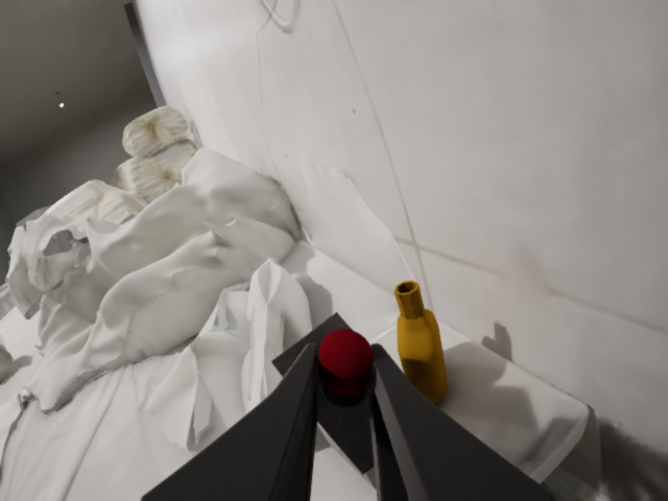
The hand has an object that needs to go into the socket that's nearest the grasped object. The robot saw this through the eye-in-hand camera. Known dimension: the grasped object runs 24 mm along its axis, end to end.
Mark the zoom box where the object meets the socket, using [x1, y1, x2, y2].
[280, 310, 390, 420]
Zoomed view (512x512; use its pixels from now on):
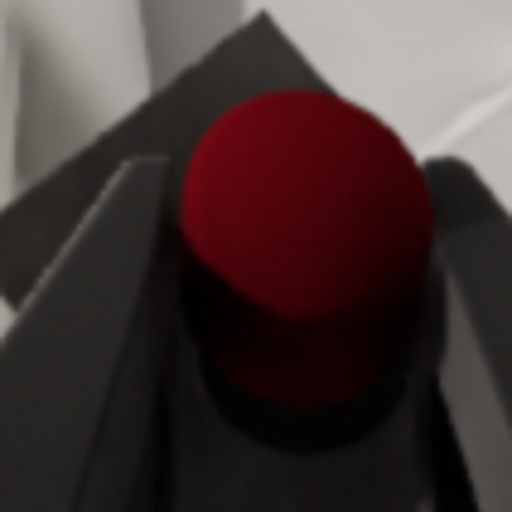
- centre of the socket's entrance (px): [297, 341]
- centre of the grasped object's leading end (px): [296, 290]
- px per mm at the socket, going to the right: 11.9
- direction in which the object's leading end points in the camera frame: [-0.08, 0.55, 0.83]
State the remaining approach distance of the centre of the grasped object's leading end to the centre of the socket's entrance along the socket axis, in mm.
Unclear from nearly end-on: probably 16 to 30 mm. A look from the side would help.
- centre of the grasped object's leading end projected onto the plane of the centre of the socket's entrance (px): [303, 326]
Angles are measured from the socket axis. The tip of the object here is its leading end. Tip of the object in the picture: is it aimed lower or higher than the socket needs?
lower
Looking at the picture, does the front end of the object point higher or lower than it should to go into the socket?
lower
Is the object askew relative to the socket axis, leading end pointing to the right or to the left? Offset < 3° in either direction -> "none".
left
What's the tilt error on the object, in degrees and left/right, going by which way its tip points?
7.8° left
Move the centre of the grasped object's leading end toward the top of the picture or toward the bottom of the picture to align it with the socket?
down
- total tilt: 8.3°
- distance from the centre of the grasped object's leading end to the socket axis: 1.4 mm
